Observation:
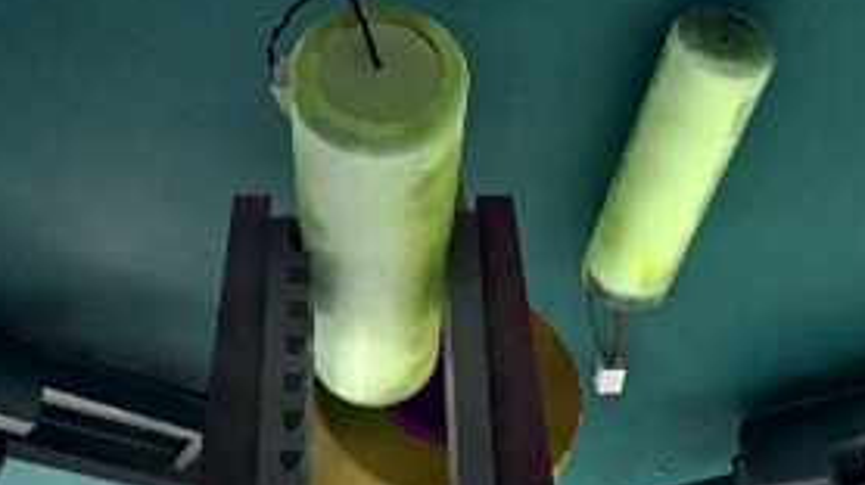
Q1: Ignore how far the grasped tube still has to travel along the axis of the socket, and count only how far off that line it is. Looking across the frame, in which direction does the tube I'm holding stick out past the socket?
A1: To the left.

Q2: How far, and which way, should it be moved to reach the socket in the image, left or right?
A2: 9.4 mm right

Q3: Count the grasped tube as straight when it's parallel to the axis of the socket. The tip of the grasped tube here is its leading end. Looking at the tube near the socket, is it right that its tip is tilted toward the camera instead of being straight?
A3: No

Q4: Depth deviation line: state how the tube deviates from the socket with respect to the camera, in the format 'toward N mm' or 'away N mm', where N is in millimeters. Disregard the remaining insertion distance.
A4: toward 1.8 mm

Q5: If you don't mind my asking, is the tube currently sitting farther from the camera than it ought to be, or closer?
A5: closer

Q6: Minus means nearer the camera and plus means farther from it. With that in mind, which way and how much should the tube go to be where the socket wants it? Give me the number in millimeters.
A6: +1.8 mm

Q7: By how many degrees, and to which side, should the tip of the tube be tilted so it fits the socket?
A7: 4° to the left

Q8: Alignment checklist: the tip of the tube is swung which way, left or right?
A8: right

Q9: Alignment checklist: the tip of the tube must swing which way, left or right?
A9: left
